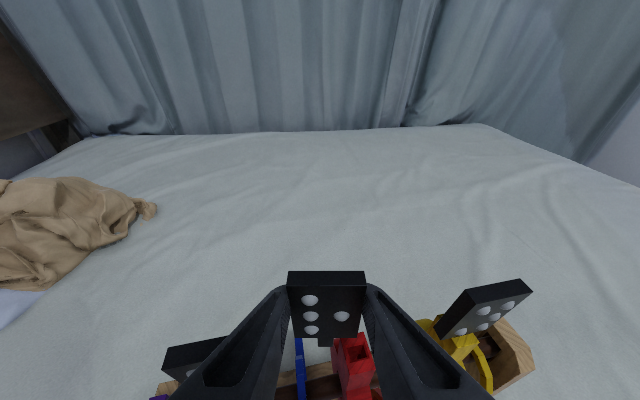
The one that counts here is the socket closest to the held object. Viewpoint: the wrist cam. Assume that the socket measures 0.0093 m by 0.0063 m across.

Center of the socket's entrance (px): [357, 351]
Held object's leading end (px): [325, 343]
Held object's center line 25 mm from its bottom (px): [325, 320]
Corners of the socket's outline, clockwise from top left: [346, 346], [363, 342], [368, 357], [349, 361]
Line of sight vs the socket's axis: 21°
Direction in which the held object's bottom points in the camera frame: [0.01, 0.82, 0.57]
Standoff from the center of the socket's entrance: 3 mm
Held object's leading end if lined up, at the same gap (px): [357, 349]
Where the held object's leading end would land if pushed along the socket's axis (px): [325, 346]
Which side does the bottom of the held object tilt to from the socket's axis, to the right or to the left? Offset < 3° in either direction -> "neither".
neither
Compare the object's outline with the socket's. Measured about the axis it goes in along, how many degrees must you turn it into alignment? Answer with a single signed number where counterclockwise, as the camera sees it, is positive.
+11 degrees
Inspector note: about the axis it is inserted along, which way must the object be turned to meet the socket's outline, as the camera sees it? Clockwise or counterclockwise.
counterclockwise
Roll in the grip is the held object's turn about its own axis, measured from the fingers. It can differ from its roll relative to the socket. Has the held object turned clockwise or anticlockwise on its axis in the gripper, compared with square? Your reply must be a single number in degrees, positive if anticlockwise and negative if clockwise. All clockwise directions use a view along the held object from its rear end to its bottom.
0
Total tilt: 1°
